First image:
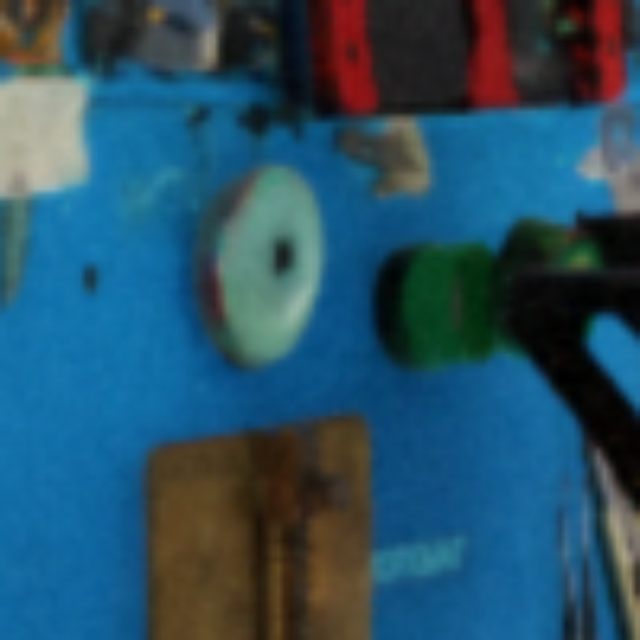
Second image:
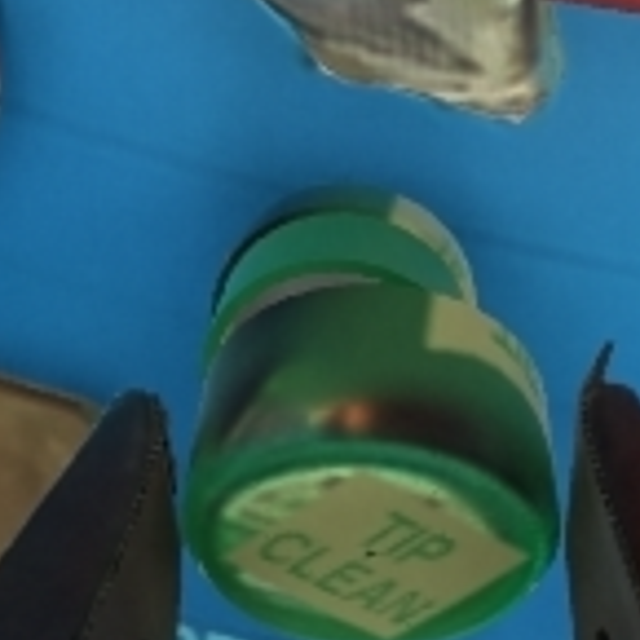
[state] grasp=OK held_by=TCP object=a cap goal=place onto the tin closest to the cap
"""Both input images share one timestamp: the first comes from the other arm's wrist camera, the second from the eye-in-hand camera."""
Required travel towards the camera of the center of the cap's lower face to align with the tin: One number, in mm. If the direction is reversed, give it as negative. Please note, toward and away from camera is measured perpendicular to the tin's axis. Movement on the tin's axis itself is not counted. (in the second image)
-2.3
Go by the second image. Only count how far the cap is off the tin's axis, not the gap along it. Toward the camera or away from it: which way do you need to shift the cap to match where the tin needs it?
Away
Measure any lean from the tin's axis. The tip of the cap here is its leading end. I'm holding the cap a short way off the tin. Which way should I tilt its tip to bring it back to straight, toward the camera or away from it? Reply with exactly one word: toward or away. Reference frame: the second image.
away
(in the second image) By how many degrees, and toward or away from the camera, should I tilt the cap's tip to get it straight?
16 degrees, away from the camera.
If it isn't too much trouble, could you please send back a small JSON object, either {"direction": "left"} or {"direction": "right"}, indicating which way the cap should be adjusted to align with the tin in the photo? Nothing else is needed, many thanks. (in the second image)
{"direction": "left"}
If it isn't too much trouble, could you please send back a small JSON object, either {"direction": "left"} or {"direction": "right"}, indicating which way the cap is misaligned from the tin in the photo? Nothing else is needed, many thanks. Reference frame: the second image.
{"direction": "right"}
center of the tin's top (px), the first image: x=478, y=301
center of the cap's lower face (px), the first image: x=517, y=285
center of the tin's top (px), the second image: x=337, y=383
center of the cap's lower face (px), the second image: x=373, y=413
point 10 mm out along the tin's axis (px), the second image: x=331, y=431
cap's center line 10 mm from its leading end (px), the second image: x=371, y=493
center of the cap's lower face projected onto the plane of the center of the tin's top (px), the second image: x=376, y=366
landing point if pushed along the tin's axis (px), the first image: x=484, y=288
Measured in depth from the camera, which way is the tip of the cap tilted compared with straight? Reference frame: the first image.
Toward the camera
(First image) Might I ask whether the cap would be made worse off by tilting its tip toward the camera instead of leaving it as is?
Yes
